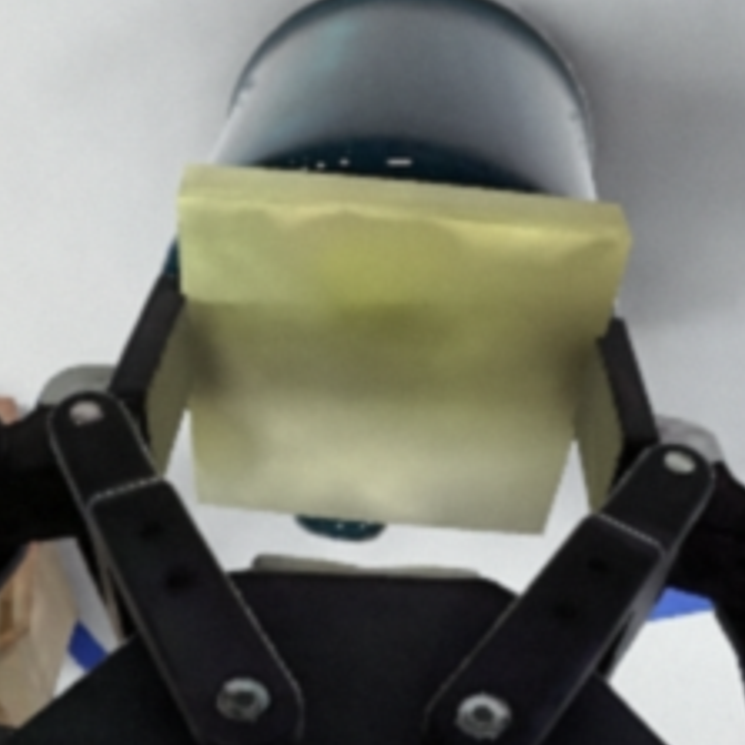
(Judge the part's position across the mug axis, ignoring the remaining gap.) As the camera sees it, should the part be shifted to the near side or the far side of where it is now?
the far side
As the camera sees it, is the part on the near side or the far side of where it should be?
the near side
